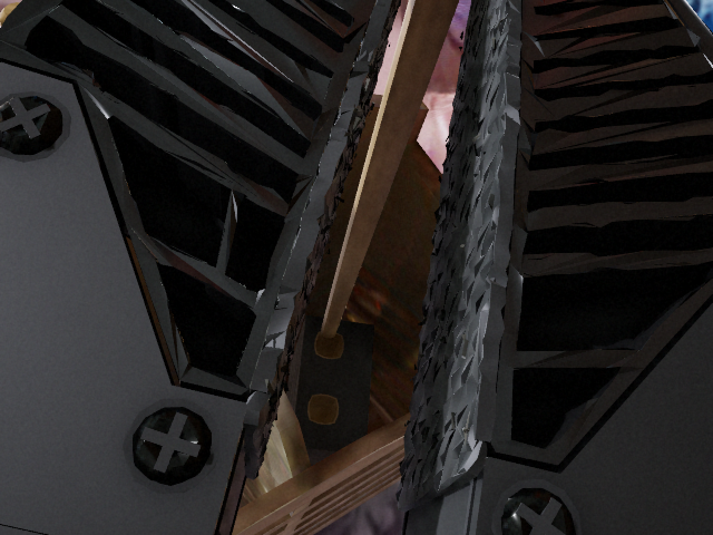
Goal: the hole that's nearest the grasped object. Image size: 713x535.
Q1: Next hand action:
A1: Swing the grasped object's rear end 10° further from the camera, pivoting on its leading end. Move the grasped object 2 mm to the right and 3 mm nearer to the camera. Then push it straight in.
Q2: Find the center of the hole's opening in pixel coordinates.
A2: [329, 344]
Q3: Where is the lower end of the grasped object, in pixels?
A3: [328, 331]
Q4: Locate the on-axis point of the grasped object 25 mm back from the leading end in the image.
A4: [334, 311]
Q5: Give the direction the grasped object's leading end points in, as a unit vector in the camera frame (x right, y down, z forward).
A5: [-0.11, 0.32, 0.94]
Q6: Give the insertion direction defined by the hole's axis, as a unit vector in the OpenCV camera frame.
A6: [-0.19, 0.47, 0.86]
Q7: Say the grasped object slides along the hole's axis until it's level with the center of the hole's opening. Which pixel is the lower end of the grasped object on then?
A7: [326, 335]
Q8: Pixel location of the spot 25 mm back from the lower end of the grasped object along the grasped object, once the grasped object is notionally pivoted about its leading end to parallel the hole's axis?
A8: [340, 299]
